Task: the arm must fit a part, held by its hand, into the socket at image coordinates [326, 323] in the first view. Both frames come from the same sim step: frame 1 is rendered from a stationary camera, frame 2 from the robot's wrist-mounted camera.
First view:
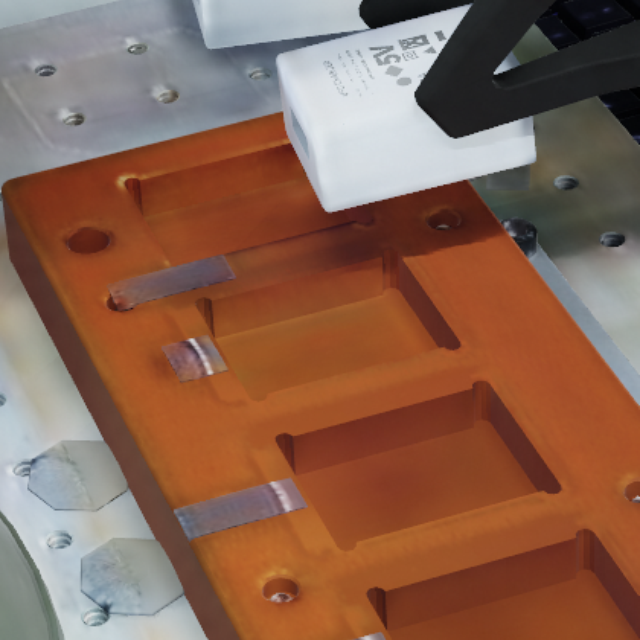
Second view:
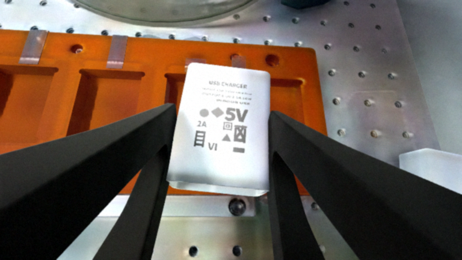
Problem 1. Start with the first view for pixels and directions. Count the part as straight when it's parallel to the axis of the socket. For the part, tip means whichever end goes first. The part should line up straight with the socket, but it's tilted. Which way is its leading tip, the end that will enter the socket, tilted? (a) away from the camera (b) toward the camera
a
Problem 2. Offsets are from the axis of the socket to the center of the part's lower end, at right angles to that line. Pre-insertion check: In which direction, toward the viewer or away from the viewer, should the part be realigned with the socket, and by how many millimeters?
Toward the viewer, 24.0 mm
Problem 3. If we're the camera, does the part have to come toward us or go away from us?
toward us
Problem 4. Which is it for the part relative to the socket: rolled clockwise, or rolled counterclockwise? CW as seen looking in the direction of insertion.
Clockwise
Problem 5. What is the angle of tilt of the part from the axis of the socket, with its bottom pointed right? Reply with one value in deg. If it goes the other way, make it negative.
3
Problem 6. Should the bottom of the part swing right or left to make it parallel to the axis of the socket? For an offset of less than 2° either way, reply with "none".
Left
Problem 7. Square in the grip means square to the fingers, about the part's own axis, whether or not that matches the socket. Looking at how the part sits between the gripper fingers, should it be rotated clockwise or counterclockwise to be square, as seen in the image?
Counterclockwise
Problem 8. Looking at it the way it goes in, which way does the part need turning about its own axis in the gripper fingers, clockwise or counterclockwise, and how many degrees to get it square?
2° counterclockwise
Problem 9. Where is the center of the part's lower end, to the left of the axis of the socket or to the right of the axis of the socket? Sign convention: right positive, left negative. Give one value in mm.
19.2
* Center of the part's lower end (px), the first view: (408, 150)
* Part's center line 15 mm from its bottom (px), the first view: (402, 93)
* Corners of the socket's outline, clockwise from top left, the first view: (191, 300), (395, 248), (465, 347), (251, 403)
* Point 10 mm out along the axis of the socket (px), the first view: (323, 285)
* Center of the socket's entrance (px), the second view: (193, 108)
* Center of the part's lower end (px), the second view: (221, 139)
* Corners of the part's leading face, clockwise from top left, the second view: (192, 91), (260, 99), (255, 196), (175, 188)
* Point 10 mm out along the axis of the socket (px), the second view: (192, 101)
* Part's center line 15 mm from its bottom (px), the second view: (223, 127)
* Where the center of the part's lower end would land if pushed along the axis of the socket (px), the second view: (219, 152)
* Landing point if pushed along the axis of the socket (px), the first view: (412, 253)
